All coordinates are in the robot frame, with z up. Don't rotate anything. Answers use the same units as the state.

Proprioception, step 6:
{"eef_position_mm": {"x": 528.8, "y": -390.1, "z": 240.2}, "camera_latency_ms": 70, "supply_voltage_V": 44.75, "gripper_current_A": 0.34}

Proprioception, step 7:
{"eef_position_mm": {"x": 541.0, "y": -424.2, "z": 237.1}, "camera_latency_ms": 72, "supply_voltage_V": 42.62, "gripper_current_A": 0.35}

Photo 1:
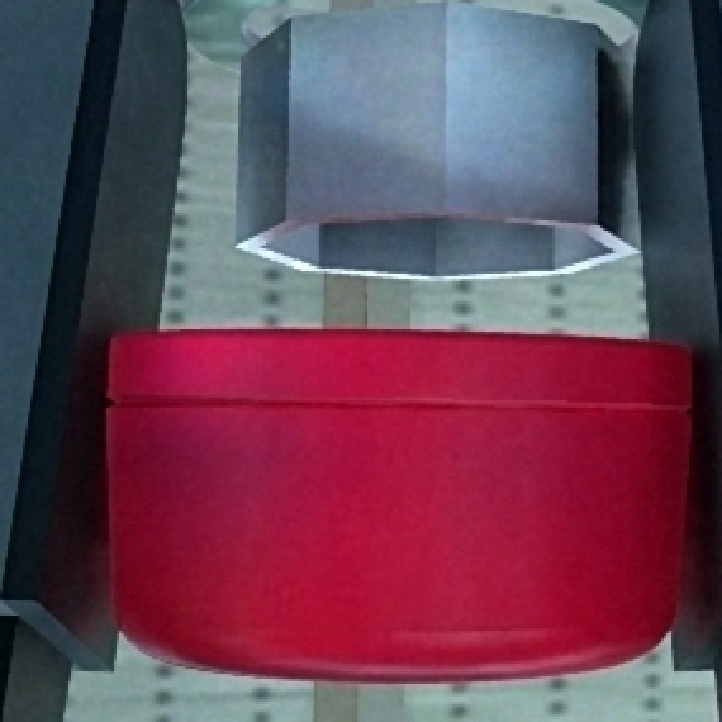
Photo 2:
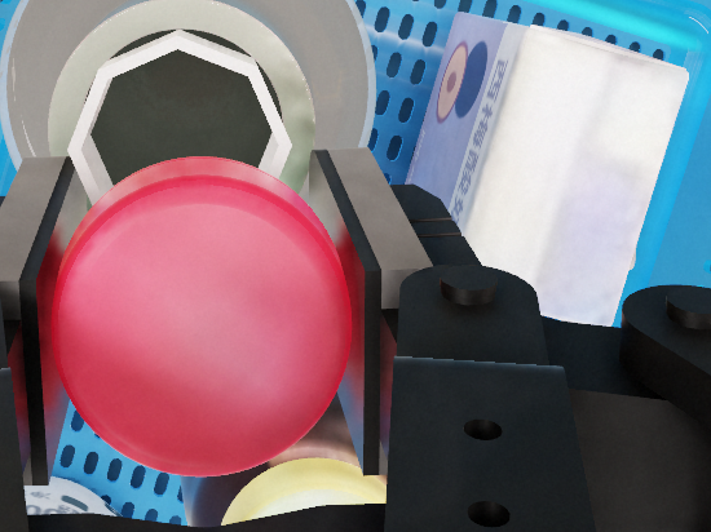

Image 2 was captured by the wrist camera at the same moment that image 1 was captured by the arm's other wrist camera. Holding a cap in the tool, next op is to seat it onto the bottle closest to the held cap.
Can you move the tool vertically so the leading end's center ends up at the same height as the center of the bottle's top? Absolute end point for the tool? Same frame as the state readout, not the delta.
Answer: {"x": 541.0, "y": -424.2, "z": 229.3}

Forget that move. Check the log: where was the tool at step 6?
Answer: {"x": 528.8, "y": -390.1, "z": 240.2}
